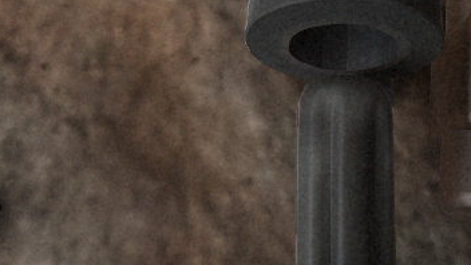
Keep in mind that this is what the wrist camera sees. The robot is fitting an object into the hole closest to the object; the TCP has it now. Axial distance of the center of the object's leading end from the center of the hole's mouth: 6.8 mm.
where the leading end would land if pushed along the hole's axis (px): (344, 54)
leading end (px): (343, 81)
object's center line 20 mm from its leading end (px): (344, 170)
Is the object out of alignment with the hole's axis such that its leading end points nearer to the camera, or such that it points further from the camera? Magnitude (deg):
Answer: 1 degree further
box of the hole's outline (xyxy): [288, 23, 399, 70]
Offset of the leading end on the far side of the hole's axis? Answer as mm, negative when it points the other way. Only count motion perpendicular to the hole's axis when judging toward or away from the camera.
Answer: 2.6
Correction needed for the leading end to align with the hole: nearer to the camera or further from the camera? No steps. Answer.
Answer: nearer
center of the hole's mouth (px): (343, 50)
